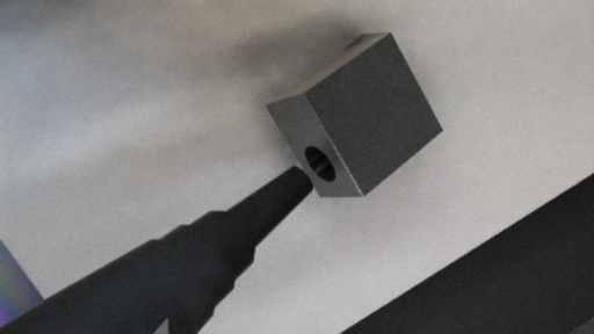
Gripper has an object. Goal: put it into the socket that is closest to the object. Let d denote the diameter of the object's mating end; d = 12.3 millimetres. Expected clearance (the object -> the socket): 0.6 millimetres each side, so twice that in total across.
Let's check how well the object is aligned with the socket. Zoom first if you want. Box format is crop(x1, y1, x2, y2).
crop(190, 90, 370, 270)
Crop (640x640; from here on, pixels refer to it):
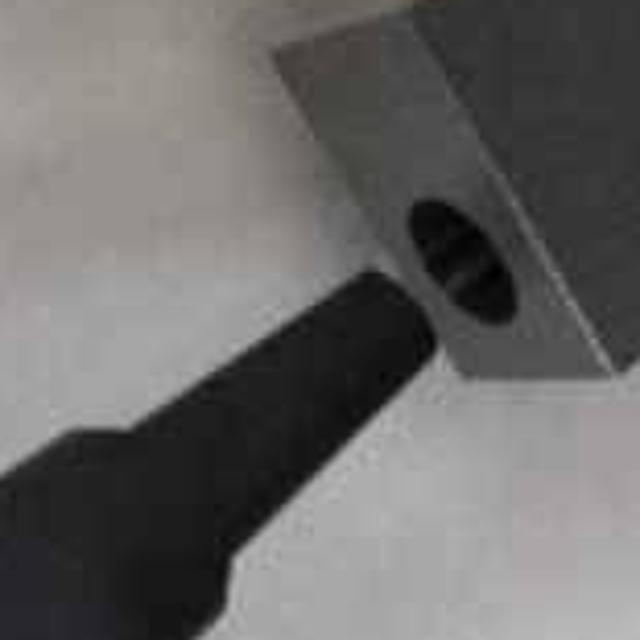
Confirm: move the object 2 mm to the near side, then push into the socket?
Yes. It's already straight, so go ahead.
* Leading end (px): (397, 315)
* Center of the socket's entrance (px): (462, 262)
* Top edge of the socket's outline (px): (415, 201)
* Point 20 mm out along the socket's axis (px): (295, 391)
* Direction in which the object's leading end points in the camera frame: [0.71, -0.56, 0.42]
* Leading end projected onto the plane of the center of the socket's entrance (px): (456, 269)
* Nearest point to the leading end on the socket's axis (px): (402, 308)
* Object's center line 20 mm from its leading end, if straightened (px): (226, 447)
